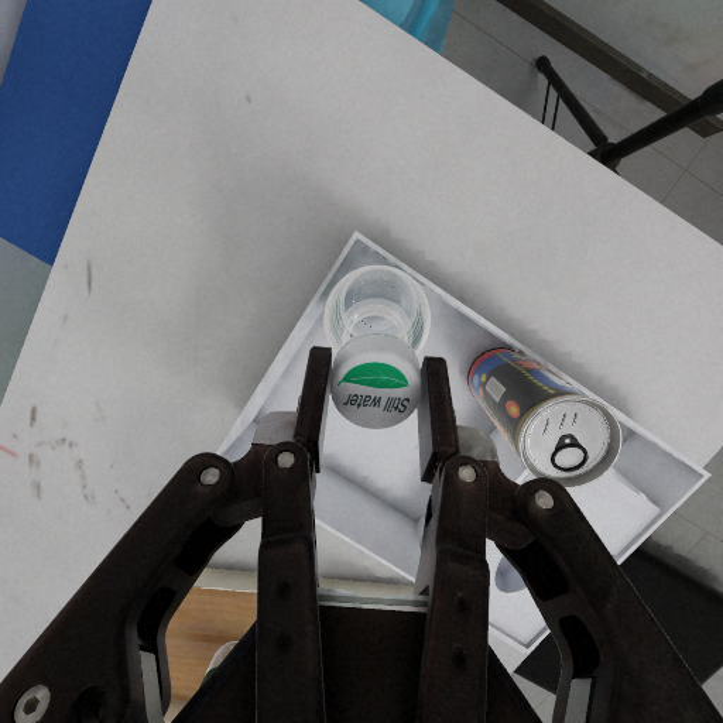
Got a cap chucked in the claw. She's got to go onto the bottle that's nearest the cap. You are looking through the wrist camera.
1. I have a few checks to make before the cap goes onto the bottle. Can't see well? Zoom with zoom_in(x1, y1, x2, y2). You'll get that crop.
zoom_in(300, 290, 470, 460)
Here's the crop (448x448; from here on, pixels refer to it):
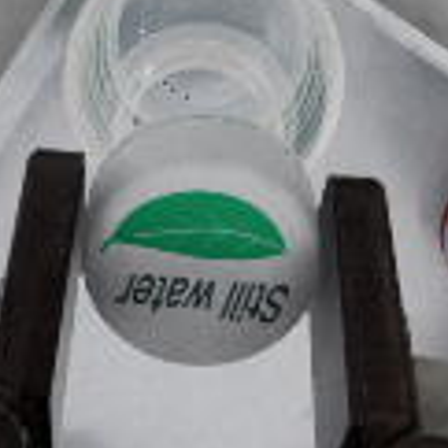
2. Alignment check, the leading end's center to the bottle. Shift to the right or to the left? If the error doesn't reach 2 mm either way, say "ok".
ok
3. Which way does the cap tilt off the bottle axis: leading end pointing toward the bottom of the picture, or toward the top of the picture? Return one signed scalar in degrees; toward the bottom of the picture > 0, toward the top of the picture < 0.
-11
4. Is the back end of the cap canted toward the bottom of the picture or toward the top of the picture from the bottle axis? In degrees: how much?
down, 11°
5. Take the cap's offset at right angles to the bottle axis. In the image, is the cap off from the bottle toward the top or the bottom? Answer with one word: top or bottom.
bottom
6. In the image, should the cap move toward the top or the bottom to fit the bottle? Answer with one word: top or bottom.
top
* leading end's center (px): (200, 215)
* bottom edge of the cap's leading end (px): (199, 312)
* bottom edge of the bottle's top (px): (196, 226)
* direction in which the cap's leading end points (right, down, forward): [0.03, -0.42, 0.91]
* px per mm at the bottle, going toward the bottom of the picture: 6.7
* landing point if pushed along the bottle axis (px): (201, 205)
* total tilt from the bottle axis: 11°
